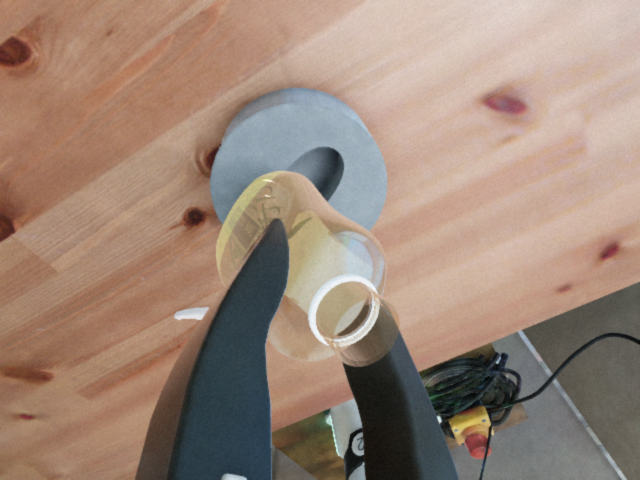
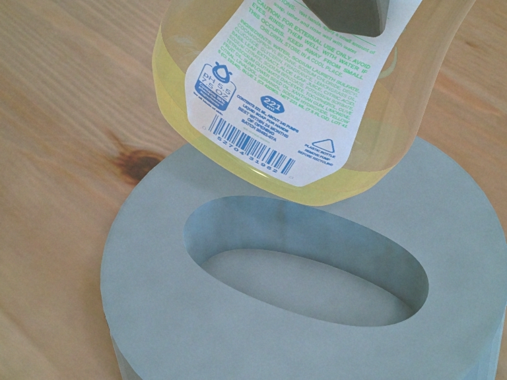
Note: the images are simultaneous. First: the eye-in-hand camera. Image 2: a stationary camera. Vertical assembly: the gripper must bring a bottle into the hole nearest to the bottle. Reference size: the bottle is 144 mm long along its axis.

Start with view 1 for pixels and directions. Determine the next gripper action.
Swing the bottle's rear end 16 degrees left and 18 degrees away from the camera, pivoting on its leading end. Move the bottle 29.2 mm right and 7.4 mm toward the camera. Then slide it straight in.
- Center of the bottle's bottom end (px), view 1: x=255, y=223
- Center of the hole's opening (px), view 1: x=300, y=194
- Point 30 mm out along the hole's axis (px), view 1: x=302, y=215
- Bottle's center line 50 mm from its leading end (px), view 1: x=276, y=244
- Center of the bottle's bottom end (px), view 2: x=257, y=129
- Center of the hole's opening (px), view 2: x=302, y=258
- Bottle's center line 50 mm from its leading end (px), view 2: x=310, y=40
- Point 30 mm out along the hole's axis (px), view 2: x=299, y=194
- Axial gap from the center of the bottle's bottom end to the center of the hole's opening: 27.4 mm
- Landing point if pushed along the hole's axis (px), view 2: x=263, y=188
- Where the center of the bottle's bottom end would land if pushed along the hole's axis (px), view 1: x=258, y=202
